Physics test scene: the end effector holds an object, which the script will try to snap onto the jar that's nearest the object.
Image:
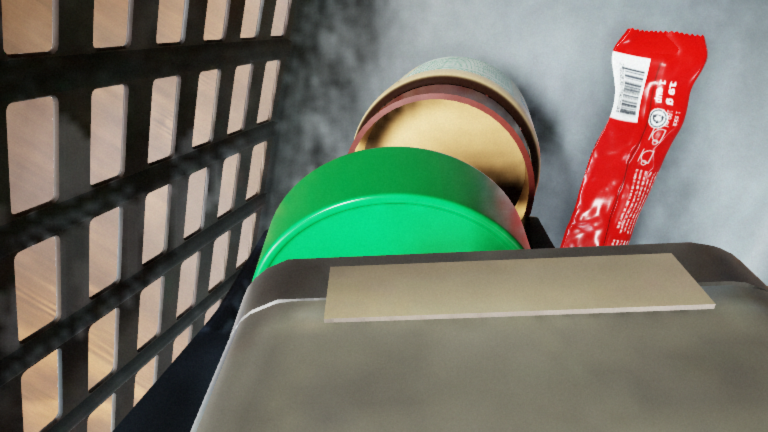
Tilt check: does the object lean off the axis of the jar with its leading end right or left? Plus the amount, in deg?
Left, 12.1°
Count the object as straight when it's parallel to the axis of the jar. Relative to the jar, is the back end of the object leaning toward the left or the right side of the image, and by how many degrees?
Toward the right side, 12.1 degrees
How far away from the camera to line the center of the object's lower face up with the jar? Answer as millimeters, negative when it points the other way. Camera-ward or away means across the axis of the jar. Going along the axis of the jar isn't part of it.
-9.8
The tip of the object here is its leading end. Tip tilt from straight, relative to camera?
7.1° toward the camera.
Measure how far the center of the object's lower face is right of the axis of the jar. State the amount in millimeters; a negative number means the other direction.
-3.7
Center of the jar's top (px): (435, 190)
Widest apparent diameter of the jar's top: 194 px
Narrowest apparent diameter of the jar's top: 180 px
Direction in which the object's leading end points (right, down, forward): [0.02, -0.53, 0.85]
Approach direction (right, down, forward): [0.19, -0.36, 0.91]
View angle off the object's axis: 37.1°
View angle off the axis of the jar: 19.5°
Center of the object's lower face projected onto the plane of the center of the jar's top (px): (414, 214)
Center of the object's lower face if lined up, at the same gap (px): (421, 236)
